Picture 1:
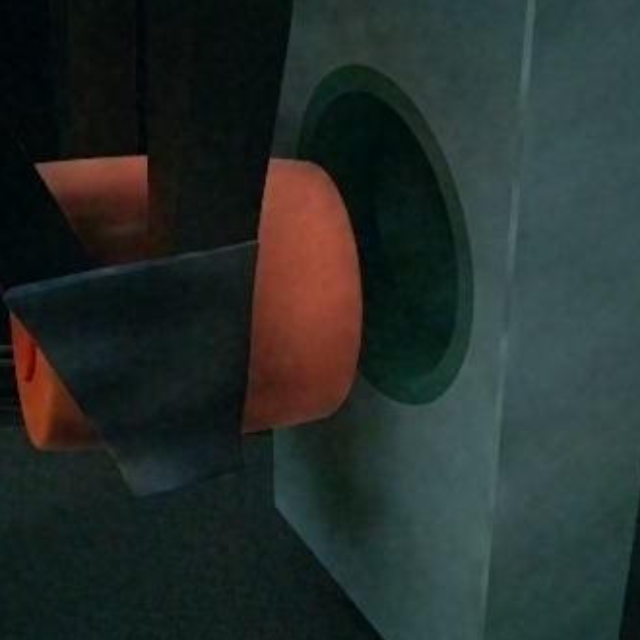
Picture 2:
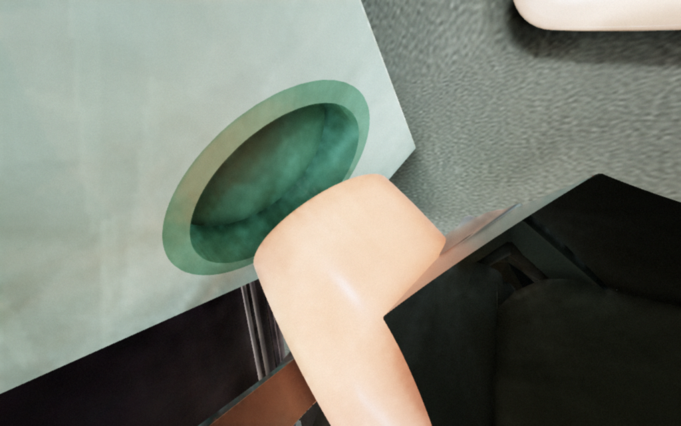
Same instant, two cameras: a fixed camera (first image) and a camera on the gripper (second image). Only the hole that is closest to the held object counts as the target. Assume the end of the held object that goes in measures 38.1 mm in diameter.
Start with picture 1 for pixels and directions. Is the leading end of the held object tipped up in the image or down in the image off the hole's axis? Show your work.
Leading end at [314, 289]
10 mm back along its center line: [246, 294]
If it were straight, that would be at [250, 305]
The difference has a component of 12.3 px up in the image
At about 7.24 px/mm, that's 12.3 / 7.24 = 1.7 mm
Its tail end leans asin(1.7 / 10) = 10° that way, so its leading end points down in the image
So: Down
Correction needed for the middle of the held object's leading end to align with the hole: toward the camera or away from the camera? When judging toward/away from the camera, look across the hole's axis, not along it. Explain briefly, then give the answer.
Picture 1: leading end at [314, 289], hole at [374, 238]
Picture 2: leading end at [325, 225], hole at [292, 194]
Let g be the gap along the axis, d the offset away from picture 1's camera, and s the offset downward in picture 1
s ≈ 5.0 mm
In picture 1 it looks 10.0 mm out along the axis: 0.88 g + 0.47 d - 0.01 s = 10.0
In picture 2 it looks 0.5 mm across the axis (right is positive): -0.6 d + 0.8 s = 0.5
Solving: g = 8.3 mm, d = 5.8 mm
So: Toward
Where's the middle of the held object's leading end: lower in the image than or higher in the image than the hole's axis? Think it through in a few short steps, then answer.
Leading end at [314, 289], hole at [374, 238]
Gap along the axis ≈ 8.2 mm
Pushed straight in, it lands at [364, 277]
Its miss has a component of 34.9 px down in the image
Scale that way ≈ 7.01 px/mm
Offset = 34.9 / 7.01 = 5.0 mm
So: Lower
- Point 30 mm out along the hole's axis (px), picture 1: [174, 286]
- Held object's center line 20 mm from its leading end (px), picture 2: [375, 299]
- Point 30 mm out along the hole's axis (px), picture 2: [396, 300]
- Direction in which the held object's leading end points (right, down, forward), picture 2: [-0.56, -0.77, 0.31]
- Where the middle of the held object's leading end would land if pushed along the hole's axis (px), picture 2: [303, 203]
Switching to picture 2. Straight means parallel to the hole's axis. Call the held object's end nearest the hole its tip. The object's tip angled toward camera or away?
away
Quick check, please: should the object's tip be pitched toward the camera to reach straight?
Yes
